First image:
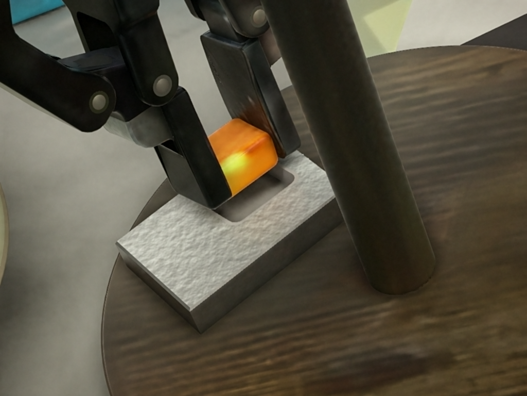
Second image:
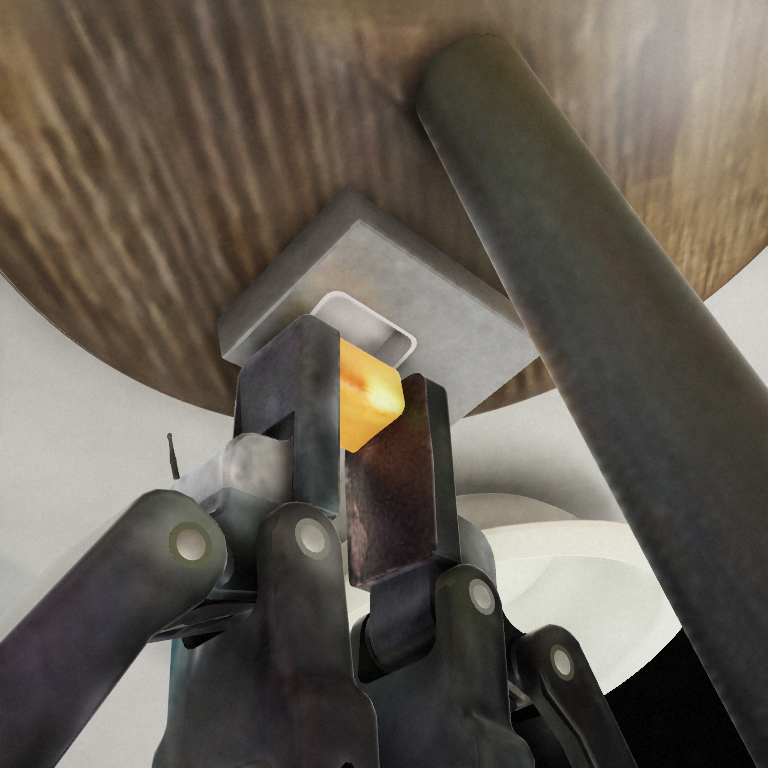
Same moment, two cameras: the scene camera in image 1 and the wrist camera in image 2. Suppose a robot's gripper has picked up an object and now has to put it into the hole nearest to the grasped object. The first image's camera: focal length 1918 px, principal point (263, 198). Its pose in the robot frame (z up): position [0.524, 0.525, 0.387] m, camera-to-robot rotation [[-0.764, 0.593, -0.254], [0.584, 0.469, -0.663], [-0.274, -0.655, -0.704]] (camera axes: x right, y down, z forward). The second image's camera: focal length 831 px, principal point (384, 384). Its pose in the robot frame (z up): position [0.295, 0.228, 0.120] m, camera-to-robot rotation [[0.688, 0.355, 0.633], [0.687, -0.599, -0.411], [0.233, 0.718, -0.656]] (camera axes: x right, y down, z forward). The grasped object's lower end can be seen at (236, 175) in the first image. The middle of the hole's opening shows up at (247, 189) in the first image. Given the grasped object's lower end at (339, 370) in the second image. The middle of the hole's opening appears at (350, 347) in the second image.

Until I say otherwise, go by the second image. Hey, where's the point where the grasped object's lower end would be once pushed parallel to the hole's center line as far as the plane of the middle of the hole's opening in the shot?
(336, 359)
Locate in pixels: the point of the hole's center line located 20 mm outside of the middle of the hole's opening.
(374, 425)
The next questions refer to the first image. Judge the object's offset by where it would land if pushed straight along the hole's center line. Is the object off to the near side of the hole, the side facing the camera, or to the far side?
far
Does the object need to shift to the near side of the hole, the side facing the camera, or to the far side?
near
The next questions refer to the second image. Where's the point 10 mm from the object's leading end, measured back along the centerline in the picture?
(347, 410)
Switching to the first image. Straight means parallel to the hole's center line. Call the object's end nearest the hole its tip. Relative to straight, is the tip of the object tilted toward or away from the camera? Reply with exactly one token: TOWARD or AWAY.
TOWARD
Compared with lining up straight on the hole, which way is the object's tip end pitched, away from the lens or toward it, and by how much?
Toward the lens, 3.3°
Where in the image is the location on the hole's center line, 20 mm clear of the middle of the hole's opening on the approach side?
(226, 141)
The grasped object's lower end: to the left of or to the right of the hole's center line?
left
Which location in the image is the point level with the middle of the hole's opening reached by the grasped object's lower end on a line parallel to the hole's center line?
(239, 182)
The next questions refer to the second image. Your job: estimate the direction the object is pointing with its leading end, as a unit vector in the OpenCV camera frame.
[-0.19, -0.75, 0.63]
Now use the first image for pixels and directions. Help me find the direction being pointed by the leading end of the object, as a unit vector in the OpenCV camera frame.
[0.30, 0.69, 0.66]
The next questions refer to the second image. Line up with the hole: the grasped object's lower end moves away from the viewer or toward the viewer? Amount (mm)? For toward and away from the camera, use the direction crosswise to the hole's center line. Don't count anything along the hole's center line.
2.2 mm toward
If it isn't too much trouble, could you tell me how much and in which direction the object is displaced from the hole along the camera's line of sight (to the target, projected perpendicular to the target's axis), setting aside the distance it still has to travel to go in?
2.2 mm away from the camera
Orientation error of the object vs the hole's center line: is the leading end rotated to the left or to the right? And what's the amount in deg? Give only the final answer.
3.0° right
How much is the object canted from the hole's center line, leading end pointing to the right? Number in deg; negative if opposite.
3.0
